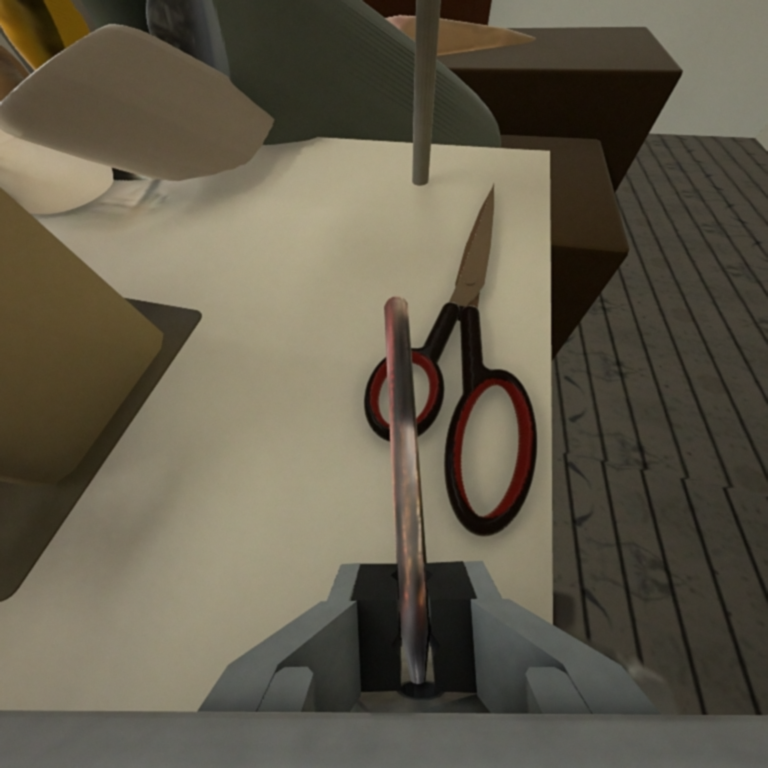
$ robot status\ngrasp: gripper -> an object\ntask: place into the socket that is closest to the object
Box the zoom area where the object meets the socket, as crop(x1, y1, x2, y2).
crop(310, 520, 510, 720)
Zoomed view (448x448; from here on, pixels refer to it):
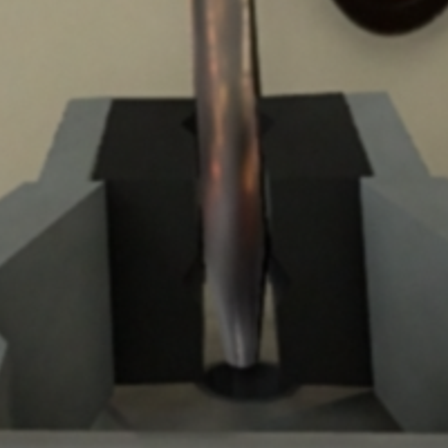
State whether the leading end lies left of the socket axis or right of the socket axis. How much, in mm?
left, 0.3 mm
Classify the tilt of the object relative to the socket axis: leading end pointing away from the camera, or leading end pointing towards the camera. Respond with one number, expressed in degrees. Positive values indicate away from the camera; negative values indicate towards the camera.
8
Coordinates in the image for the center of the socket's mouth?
[246, 379]
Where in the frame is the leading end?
[242, 357]
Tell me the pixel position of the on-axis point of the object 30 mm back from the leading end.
[222, 33]
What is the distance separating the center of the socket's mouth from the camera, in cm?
9.8 cm
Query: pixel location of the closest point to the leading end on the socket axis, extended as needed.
[245, 359]
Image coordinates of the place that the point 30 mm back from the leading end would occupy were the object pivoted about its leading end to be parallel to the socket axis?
[222, 32]
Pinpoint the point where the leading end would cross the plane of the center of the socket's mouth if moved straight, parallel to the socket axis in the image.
[243, 377]
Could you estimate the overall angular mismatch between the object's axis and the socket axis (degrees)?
8°
